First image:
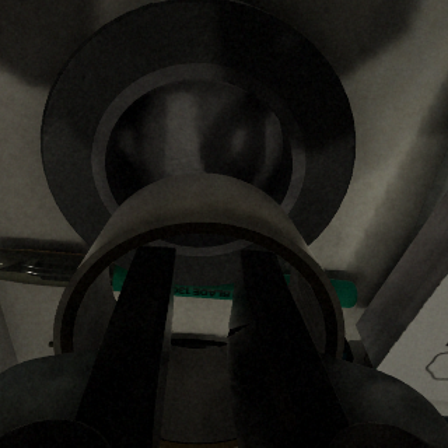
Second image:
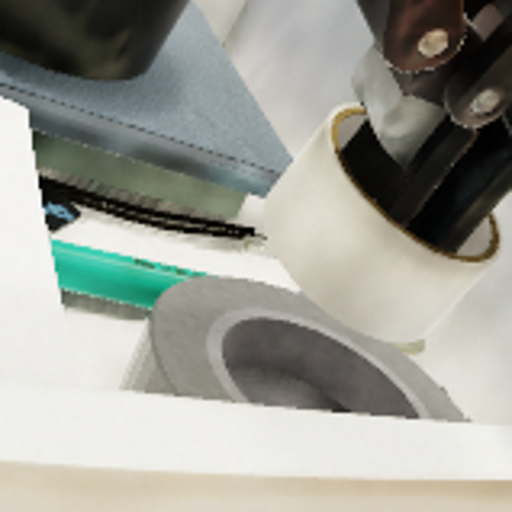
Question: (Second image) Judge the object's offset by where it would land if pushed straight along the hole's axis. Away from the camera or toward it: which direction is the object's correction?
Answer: Toward the camera.
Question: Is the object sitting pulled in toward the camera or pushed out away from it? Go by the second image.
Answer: Pushed out away from the camera, 6.7 mm.
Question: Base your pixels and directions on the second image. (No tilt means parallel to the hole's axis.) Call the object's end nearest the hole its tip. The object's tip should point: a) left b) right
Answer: b
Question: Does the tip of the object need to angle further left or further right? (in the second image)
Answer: Further right
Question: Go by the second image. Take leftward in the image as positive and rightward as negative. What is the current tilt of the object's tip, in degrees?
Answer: 9°
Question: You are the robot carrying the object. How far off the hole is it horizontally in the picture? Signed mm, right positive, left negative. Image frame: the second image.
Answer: -8.3 mm
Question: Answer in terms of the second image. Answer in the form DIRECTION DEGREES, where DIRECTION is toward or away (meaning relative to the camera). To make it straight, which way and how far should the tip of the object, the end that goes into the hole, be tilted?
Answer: toward 9
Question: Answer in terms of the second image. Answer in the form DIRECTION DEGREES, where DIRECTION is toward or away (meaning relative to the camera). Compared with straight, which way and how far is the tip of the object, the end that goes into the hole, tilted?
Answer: away 9
